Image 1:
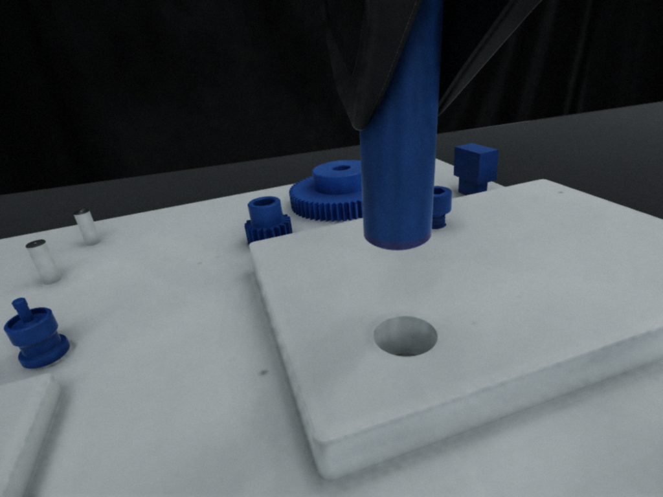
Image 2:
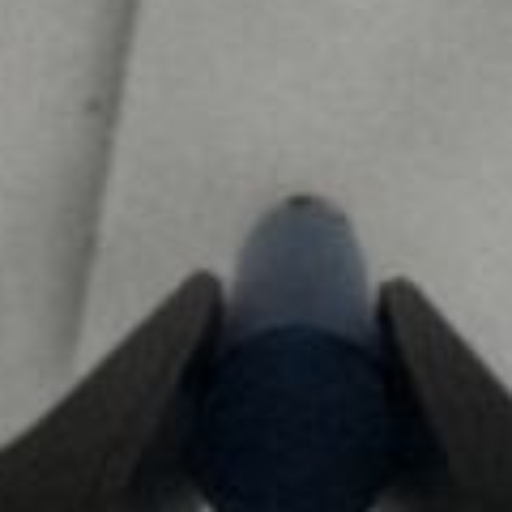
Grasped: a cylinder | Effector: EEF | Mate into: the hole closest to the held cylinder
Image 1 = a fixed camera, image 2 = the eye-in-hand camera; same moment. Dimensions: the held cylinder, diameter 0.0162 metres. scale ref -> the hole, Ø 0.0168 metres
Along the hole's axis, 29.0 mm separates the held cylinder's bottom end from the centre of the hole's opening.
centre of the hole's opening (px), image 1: (404, 334)
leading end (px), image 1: (397, 234)
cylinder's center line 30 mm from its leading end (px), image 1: (397, 106)
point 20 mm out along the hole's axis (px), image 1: (403, 270)
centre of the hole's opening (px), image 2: (301, 251)
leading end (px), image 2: (300, 270)
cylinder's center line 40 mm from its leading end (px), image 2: (296, 388)
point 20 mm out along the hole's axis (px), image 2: (301, 275)
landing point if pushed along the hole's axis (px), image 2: (300, 237)
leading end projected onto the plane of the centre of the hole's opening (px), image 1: (400, 330)

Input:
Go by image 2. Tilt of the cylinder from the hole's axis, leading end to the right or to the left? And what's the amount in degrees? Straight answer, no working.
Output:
right, 0.6°

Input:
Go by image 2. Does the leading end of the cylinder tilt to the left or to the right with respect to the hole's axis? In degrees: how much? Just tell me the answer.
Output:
right, 0.6°

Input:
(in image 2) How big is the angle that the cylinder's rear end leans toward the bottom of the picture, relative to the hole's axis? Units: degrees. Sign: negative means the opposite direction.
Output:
4.1

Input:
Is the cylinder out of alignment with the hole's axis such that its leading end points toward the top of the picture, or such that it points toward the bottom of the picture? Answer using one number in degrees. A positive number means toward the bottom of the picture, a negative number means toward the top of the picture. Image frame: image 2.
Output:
-4.1

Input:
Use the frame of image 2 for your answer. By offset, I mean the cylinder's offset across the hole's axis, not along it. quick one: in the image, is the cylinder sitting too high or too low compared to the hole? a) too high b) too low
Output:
a

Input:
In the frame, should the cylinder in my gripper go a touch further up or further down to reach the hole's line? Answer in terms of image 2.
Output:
down

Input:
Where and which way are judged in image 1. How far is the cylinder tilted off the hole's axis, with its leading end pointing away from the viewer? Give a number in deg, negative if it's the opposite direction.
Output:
3.7

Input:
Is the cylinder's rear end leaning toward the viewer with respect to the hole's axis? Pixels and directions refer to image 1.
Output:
yes
